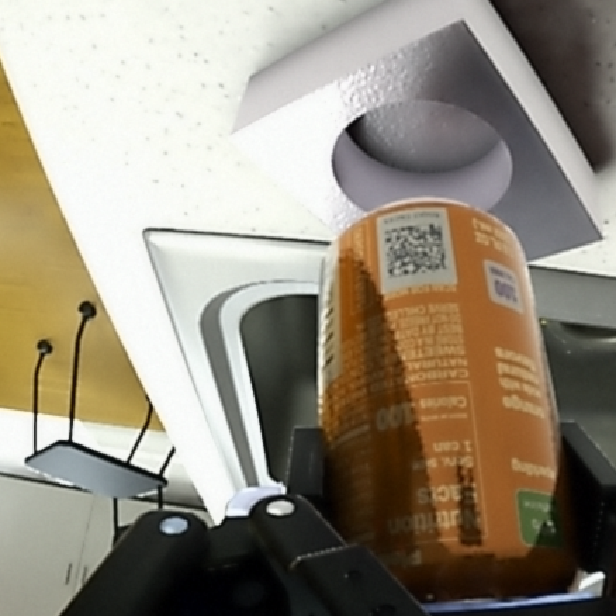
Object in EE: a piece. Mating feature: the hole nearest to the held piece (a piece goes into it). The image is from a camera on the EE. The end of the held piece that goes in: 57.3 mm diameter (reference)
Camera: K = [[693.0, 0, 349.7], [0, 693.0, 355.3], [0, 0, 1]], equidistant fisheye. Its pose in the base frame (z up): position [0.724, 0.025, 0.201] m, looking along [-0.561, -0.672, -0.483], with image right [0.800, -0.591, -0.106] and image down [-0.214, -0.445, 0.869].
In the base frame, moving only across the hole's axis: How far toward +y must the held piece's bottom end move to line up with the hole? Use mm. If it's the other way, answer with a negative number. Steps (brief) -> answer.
Move to the right ≈ -1.3 mm, along [0.83, -0.56, 0.00]
Move further from the camera ≈ 12.2 mm, along [-0.56, -0.83, 0.00]
y: -1.3 × -0.56 + 12.2 × -0.83 = -9.4 mm
=> -9.4
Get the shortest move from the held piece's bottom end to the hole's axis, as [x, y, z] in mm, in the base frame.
[-7.9, -9.3, 0.0]
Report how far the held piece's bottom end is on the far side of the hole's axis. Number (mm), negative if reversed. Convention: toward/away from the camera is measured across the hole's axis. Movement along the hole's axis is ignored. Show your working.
Leading end at [420, 253], hole at [420, 169]
Gap along the axis ≈ 45.3 mm
Pushed straight in, it lands at [426, 143]
Its miss has a component of 26.1 px nearer to the camera
Scale that way ≈ 2.15 px/mm
Offset = 26.1 / 2.15 = 12.1 mm
=> -12.1
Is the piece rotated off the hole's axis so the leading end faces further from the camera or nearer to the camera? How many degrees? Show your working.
If it were straight, the piece would be seen about 52° from end-on
It's seen about 50° from end-on
Its rear end leans 52 - 50 = 2° nearer to the camera, so its leading end points further from the camera
=> 2° further
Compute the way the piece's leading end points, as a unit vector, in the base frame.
[-0.13, 0.04, -0.99]
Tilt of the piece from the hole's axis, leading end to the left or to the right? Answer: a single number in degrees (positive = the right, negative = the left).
-8
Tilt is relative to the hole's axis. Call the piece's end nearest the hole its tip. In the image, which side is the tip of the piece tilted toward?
Left
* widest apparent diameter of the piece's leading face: 166 px
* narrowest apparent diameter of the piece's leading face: 107 px
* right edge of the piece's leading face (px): [501, 251]
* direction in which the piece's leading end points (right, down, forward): [-0.03, -0.85, 0.53]
